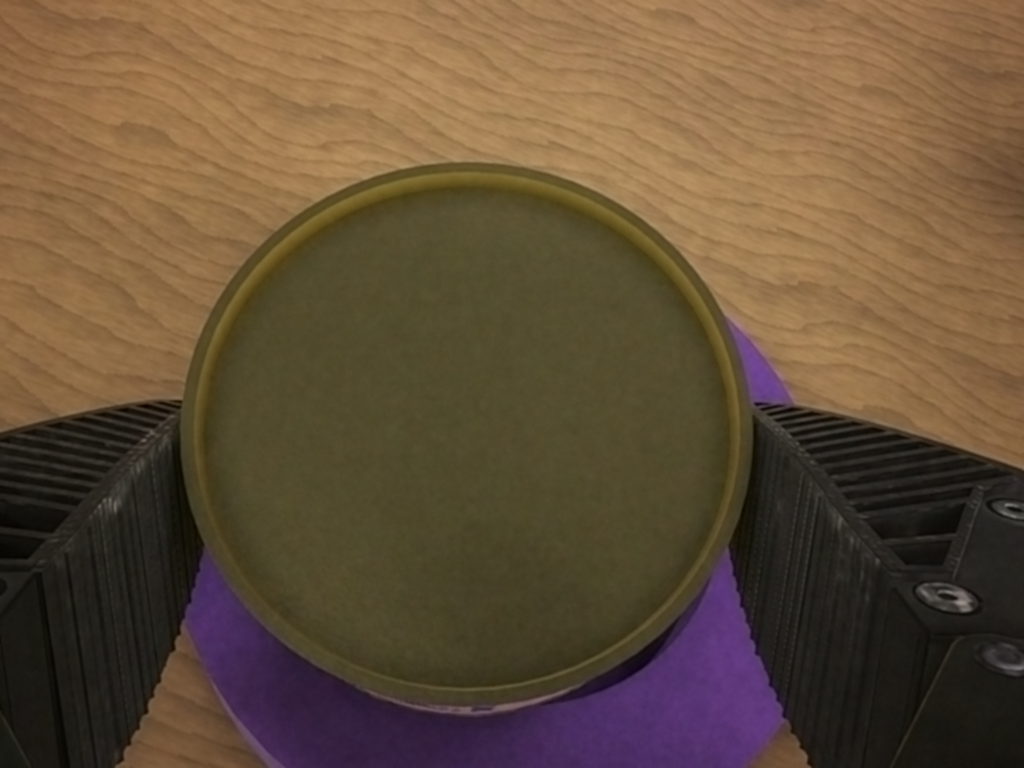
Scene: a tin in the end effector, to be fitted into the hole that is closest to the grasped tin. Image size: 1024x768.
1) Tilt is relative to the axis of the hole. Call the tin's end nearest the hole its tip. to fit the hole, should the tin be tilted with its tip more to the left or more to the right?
left
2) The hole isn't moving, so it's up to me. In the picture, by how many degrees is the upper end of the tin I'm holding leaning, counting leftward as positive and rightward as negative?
4°
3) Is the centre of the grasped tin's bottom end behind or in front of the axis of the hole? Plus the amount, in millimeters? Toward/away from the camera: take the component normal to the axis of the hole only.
In front, 7.9 mm
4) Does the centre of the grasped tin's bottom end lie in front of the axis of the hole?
Yes
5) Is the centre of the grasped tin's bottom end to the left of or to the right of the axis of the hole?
Left
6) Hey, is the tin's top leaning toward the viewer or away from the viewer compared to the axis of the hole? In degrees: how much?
Toward, 10°
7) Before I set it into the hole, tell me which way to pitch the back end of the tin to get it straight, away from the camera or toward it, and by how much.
Away from the camera by 10°
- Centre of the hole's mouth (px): (516, 486)
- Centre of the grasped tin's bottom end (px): (469, 483)
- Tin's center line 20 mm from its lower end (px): (469, 450)
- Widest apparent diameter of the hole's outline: 427 px
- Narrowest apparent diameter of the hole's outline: 390 px
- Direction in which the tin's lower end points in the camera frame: [-0.04, 0.34, 0.94]
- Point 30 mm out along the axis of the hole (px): (547, 413)
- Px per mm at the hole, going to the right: 5.5
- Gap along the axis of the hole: 11.7 mm
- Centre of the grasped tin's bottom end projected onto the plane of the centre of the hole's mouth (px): (461, 509)
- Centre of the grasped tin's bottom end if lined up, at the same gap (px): (527, 460)
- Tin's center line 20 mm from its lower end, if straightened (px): (485, 433)
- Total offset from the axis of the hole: 11.2 mm
